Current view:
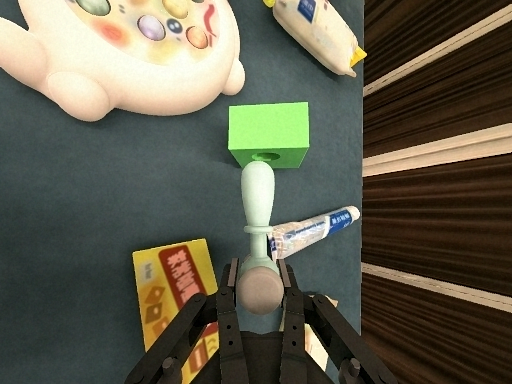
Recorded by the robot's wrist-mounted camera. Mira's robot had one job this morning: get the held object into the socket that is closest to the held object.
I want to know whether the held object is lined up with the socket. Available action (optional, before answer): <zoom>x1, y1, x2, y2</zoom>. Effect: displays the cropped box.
<zoom>100, 70, 330, 300</zoom>
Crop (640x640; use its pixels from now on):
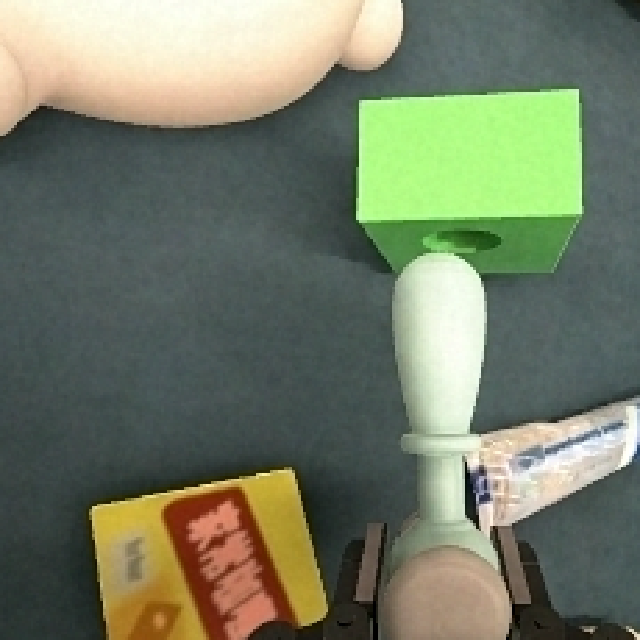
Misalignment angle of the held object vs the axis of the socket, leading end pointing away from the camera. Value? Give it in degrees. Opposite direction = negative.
1
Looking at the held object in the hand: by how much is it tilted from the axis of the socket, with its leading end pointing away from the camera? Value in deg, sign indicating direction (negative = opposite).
1
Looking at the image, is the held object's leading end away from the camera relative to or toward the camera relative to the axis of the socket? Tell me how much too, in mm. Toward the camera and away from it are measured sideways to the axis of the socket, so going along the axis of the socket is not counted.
Unclear from this view: probably between 34.0 mm toward and 17.0 mm toward. I'd look again from closer, or from another side.
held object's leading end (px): (438, 253)
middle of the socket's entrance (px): (462, 241)
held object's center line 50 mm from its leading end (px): (439, 395)
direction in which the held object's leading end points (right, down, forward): [-0.01, -0.99, 0.14]
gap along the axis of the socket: 13.9 mm
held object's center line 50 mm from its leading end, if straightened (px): (437, 395)
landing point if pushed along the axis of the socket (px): (438, 215)
